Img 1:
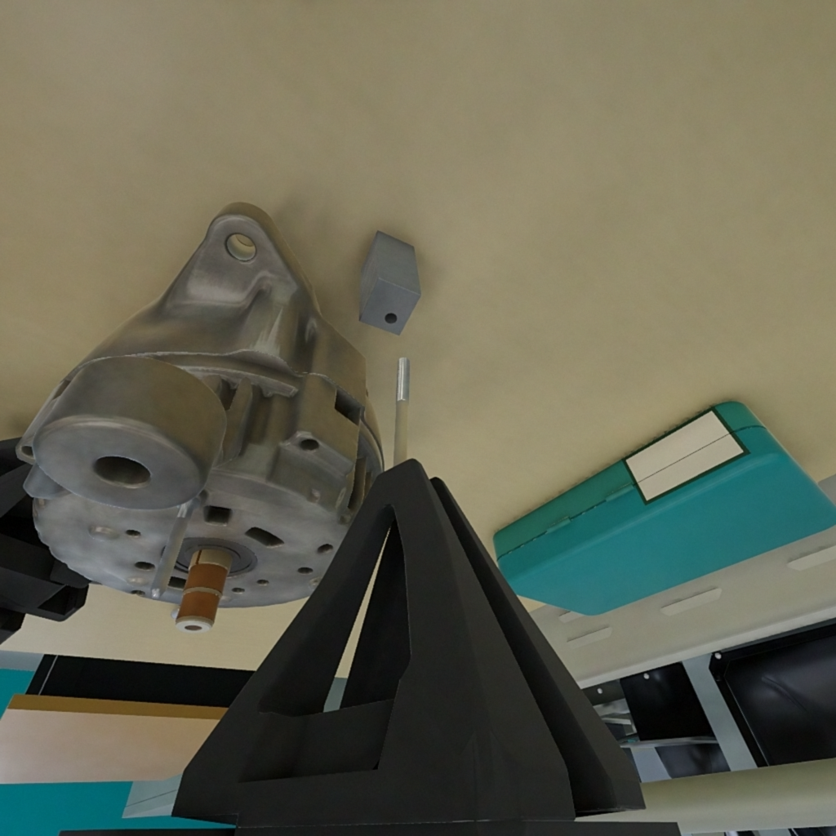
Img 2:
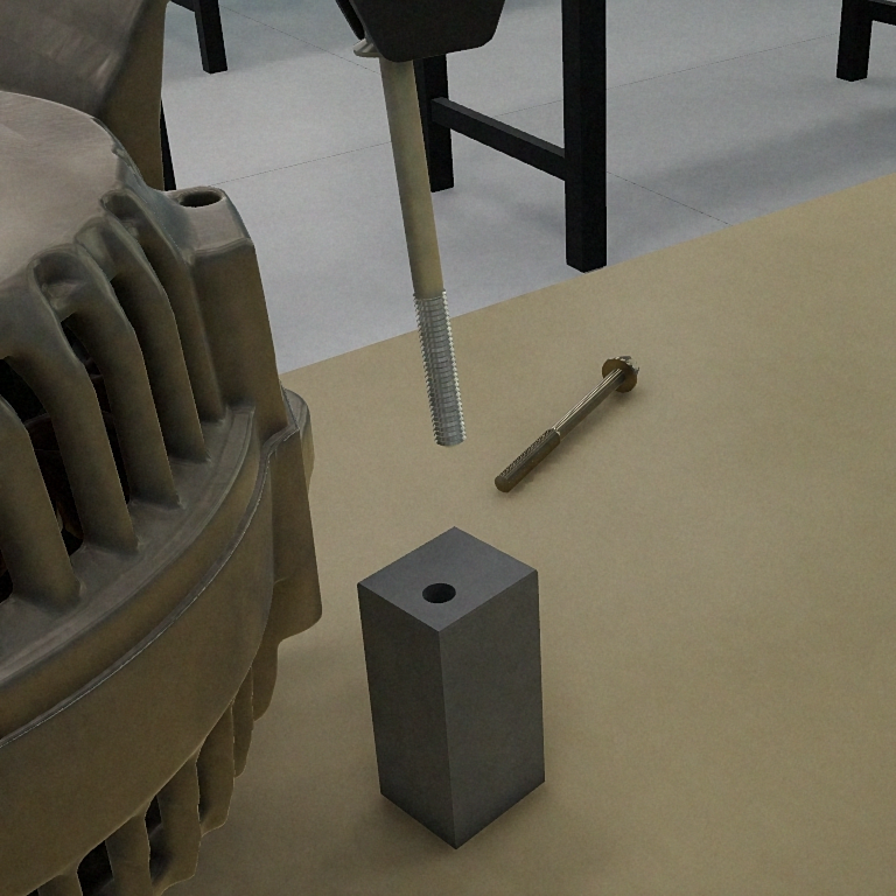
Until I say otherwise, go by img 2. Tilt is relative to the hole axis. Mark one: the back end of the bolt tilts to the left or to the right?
left
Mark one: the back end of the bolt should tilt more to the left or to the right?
right
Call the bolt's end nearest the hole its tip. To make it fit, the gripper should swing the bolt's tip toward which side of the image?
Left
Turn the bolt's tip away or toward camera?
away
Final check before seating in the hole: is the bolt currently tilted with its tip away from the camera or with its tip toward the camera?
It is tilted with its tip 2° toward the camera.
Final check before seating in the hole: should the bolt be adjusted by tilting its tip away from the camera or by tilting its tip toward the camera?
It should be adjusted by tilting its tip 2° away from the camera.
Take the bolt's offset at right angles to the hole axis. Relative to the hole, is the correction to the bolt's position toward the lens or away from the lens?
Away from the lens
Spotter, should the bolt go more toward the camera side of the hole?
No
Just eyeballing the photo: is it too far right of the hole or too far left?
It's too far right.
